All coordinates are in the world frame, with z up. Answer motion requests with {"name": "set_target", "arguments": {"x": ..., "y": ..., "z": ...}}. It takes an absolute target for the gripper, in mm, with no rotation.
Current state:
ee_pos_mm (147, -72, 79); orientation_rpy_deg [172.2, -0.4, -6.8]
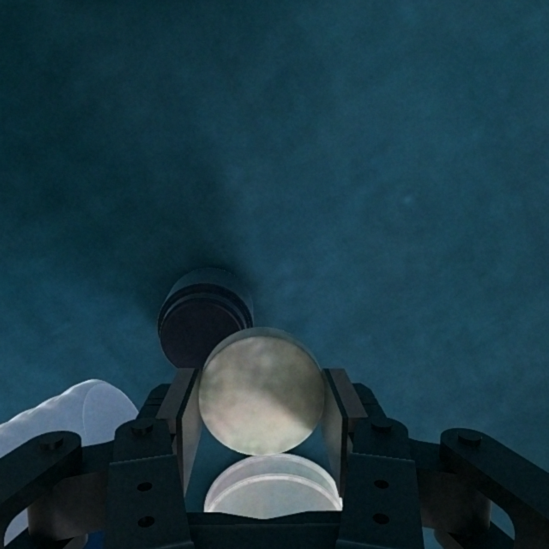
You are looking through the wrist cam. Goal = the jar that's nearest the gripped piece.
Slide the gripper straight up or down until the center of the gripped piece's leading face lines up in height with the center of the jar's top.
{"name": "set_target", "arguments": {"x": 147, "y": -72, "z": 44}}
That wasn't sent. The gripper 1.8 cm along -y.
{"name": "set_target", "arguments": {"x": 147, "y": -90, "z": 79}}
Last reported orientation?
[172.2, -0.4, -6.8]
